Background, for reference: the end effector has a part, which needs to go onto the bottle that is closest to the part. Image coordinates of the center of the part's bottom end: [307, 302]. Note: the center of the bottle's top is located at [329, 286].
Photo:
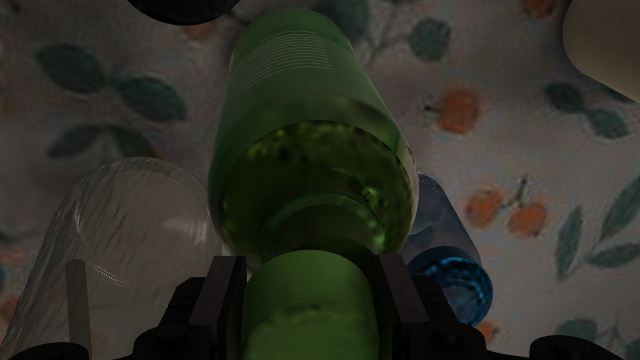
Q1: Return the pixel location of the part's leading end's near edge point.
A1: [299, 249]
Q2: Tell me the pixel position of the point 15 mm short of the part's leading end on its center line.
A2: [310, 349]
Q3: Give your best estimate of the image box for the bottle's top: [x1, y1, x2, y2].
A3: [273, 236, 384, 332]
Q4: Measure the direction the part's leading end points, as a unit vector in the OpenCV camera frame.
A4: [-0.06, -0.50, 0.86]
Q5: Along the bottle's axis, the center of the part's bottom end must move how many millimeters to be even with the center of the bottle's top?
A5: 6 mm
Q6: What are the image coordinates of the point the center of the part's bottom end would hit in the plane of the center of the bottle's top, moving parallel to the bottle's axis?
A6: [306, 288]
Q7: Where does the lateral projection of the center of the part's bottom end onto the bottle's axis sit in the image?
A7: [331, 300]
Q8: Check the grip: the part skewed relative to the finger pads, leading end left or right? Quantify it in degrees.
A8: Left, 2°
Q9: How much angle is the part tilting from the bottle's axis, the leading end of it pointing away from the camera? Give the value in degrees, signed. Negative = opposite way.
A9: -7
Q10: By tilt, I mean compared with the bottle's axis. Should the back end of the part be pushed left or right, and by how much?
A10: Right, 2°
